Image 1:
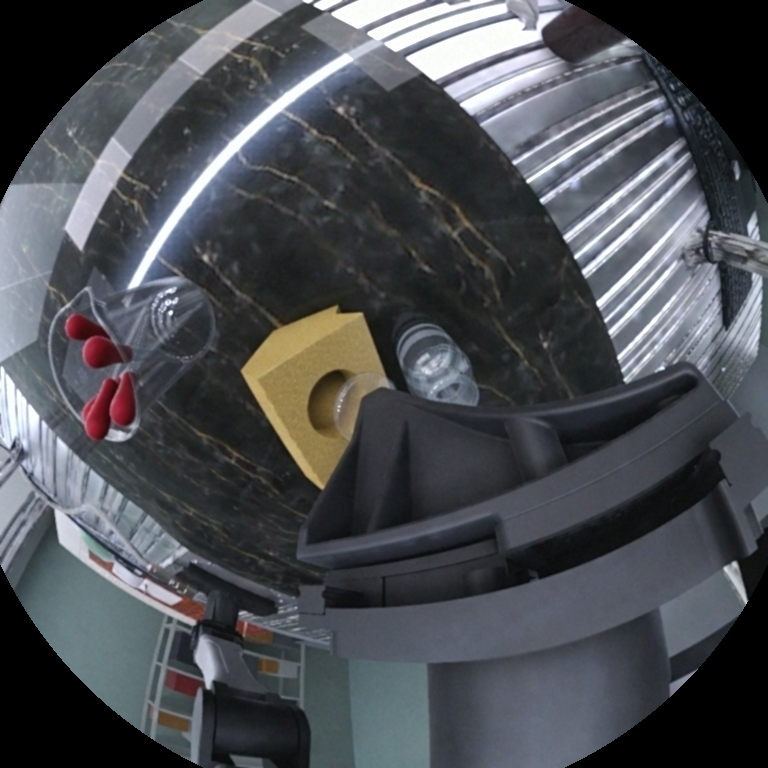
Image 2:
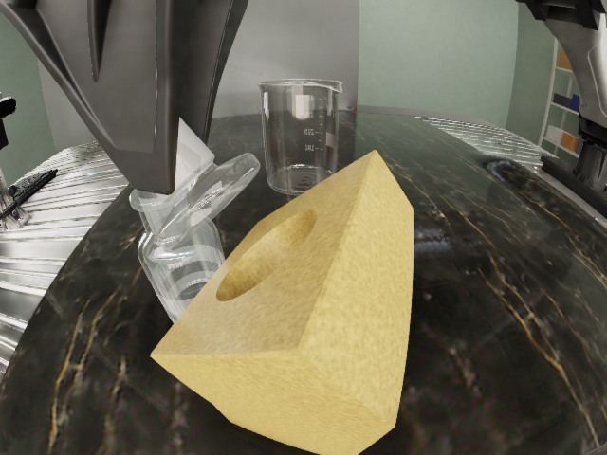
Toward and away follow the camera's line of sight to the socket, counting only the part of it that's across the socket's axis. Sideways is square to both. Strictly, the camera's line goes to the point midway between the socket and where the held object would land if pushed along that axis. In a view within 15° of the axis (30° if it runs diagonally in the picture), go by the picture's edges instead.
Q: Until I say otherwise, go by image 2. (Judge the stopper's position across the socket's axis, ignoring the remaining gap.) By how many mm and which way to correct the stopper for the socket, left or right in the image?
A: 2.5 mm right

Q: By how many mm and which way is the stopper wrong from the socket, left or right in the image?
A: 2.5 mm left

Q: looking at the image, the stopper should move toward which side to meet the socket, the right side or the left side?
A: the right side

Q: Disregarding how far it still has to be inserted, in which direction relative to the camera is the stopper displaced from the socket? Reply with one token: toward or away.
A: away

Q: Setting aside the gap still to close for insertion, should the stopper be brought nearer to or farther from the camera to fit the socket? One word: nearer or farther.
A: nearer

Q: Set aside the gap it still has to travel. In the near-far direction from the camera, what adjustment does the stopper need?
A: Move it nearer the camera.

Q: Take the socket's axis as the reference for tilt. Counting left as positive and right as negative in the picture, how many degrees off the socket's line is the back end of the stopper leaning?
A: 1.6°

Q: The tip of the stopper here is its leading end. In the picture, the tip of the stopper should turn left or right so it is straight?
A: left

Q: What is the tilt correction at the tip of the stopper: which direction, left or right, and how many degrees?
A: Left, 1.6°

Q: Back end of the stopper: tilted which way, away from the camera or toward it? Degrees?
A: Toward the camera, 6.2°

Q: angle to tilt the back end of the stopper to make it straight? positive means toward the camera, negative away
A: -6.2°

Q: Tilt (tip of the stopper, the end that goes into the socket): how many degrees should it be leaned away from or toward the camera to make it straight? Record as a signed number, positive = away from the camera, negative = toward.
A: -6.2°
